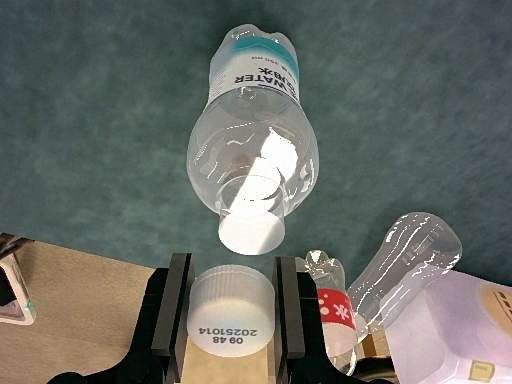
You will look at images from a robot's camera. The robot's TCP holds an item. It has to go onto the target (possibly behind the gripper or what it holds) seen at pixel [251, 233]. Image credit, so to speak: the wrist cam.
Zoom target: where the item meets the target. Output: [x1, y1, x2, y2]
[110, 140, 330, 360]
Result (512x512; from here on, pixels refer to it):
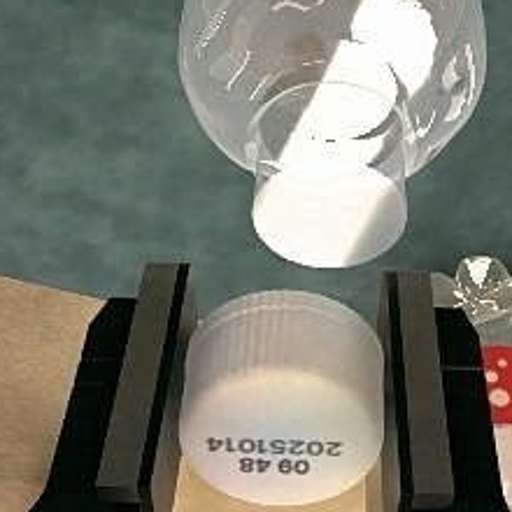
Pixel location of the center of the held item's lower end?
(285, 364)
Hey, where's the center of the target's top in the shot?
(329, 216)
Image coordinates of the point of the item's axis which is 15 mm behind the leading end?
(280, 444)
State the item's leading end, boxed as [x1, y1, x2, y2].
[186, 289, 384, 432]
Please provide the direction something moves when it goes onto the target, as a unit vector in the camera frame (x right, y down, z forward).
[0.00, -0.64, 0.77]
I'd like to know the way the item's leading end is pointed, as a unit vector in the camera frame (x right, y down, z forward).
[-0.01, -0.51, 0.86]
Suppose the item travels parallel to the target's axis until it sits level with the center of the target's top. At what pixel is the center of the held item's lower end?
(291, 269)
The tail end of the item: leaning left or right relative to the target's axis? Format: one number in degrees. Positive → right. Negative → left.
0
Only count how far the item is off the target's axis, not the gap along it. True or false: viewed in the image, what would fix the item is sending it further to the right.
True
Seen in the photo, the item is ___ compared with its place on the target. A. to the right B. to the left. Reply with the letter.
B
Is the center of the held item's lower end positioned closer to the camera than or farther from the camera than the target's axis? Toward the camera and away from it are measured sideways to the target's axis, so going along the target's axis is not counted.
Farther
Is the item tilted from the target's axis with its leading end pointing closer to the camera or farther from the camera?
Farther
